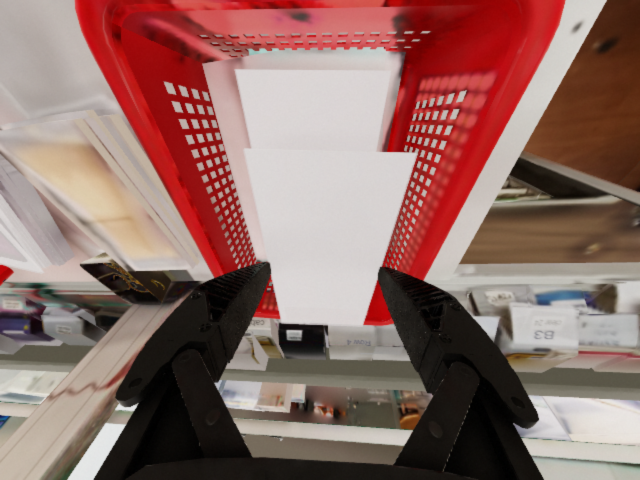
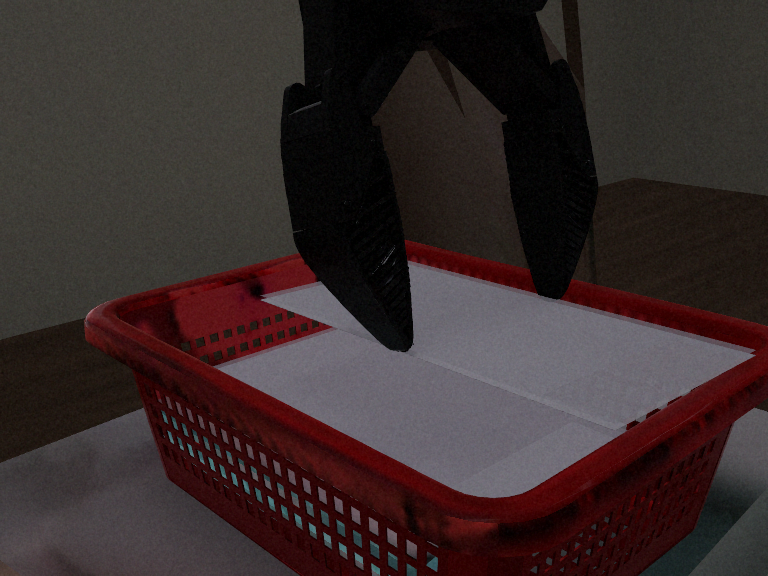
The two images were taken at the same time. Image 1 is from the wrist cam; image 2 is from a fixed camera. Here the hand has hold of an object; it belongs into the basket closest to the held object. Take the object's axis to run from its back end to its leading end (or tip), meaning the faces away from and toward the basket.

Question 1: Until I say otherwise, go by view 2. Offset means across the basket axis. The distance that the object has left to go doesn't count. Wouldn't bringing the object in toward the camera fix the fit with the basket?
No
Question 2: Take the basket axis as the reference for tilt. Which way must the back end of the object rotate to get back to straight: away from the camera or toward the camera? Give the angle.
Toward the camera, 2°
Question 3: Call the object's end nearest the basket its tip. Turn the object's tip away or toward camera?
away
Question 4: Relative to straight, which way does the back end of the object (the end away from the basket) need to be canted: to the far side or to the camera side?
Camera side
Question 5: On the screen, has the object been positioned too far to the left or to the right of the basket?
It has been positioned too far to the right.
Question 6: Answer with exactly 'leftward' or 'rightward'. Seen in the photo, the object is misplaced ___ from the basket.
rightward
